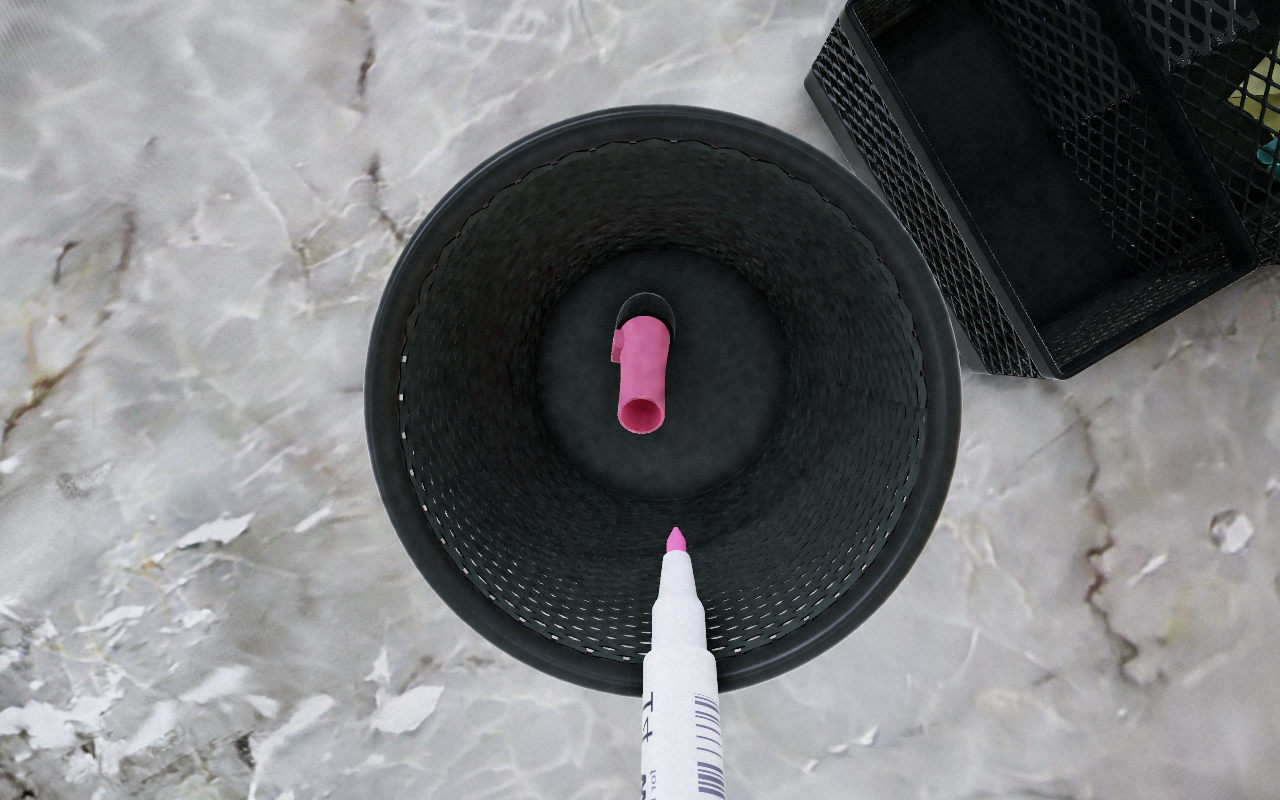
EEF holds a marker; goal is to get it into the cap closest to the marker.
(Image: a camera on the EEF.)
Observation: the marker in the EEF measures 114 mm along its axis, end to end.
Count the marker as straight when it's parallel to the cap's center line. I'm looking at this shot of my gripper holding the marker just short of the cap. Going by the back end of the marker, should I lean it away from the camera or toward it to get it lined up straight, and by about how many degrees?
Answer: Toward the camera, 7°
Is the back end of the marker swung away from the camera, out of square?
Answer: Yes
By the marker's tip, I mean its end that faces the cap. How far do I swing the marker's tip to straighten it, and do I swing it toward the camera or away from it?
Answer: 7°, away from the camera
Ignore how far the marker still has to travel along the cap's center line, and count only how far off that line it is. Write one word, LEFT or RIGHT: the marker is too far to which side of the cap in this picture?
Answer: RIGHT
